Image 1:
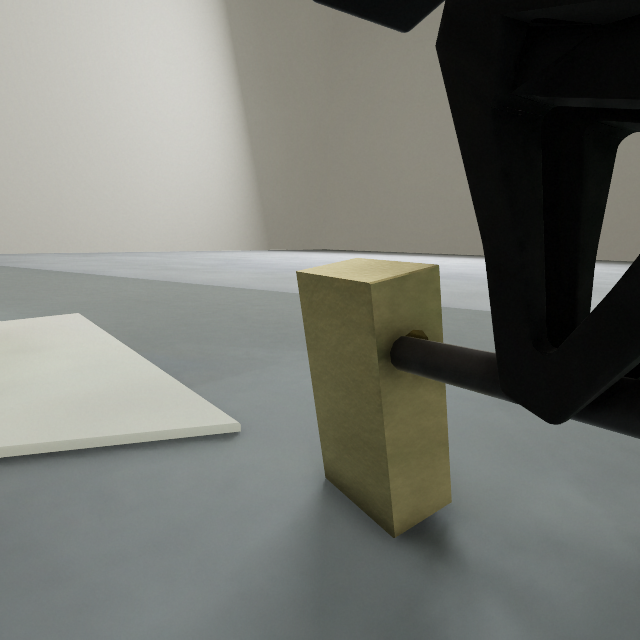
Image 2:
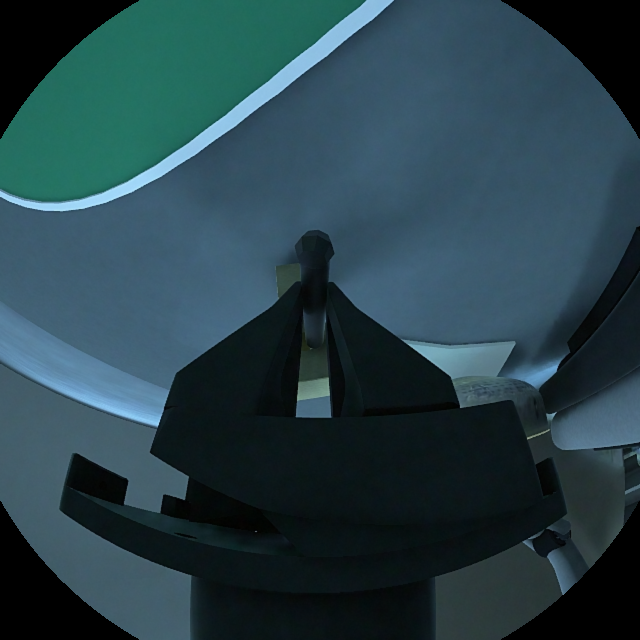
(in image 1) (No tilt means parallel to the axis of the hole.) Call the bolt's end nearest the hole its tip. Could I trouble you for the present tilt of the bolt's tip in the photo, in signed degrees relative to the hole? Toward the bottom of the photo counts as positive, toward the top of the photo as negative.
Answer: +4°
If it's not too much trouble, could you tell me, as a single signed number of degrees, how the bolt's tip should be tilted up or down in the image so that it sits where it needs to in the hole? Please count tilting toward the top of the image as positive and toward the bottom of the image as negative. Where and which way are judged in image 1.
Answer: +4°
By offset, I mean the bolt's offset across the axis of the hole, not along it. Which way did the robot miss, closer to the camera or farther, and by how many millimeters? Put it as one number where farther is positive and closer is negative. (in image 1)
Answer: -6 mm
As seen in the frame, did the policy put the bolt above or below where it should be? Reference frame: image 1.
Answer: Below
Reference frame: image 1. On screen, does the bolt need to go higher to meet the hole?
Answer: Yes
